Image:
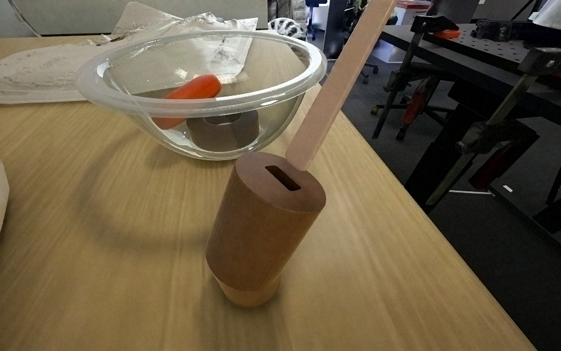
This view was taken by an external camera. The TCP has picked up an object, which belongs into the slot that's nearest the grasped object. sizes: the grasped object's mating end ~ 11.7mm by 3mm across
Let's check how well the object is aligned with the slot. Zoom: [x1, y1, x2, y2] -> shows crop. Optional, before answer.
[220, 50, 370, 200]
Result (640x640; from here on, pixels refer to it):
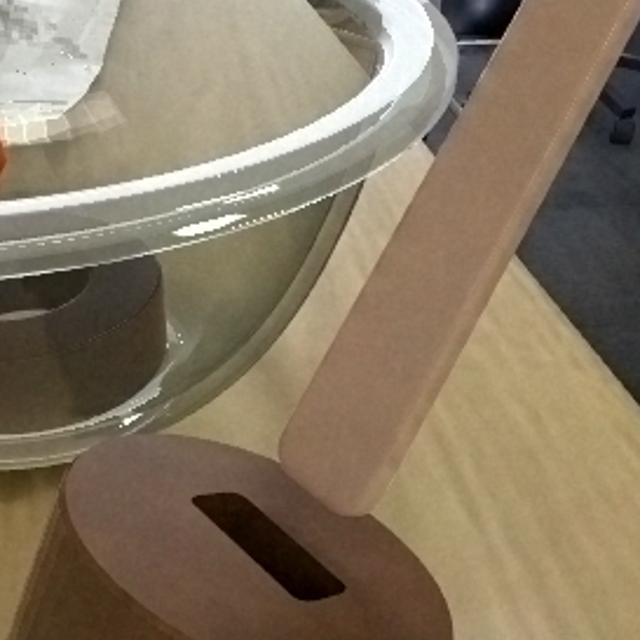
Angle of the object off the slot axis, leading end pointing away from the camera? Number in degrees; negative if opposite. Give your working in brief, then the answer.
If it were straight, the object would be seen about 67° from end-on
It's seen about 70° from end-on
Its tail end leans 70 - 67 = 3° further from the camera, so its leading end points nearer to the camera
Final answer: -3
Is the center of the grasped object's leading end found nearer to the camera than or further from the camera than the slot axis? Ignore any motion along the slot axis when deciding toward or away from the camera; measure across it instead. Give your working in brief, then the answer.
Leading end at (315, 493), slot at (267, 543)
Gap along the axis ≈ 4.8 mm
Pushed straight in, it lands at (294, 534)
Its miss has a component of 19.7 px further from the camera
Scale that way ≈ 4.78 px/mm
Offset = 19.7 / 4.78 = 4.1 mm
Final answer: further
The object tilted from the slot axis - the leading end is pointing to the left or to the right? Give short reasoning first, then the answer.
Leading end at (315, 493)
30 mm back along its center line: (484, 183)
If it were straight, that would be at (475, 179)
The difference has a component of 11.1 px to the right
At about 12.66 px/mm, that's 11.1 / 12.66 = 0.9 mm
Its tail end leans asin(0.9 / 30) = 2° that way, so its leading end points to the left
Final answer: left
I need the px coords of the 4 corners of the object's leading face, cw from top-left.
(267, 461), (286, 461), (365, 525), (347, 527)
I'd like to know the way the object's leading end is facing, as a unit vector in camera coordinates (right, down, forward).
[-0.42, 0.81, 0.41]
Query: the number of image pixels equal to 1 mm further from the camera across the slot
5.0
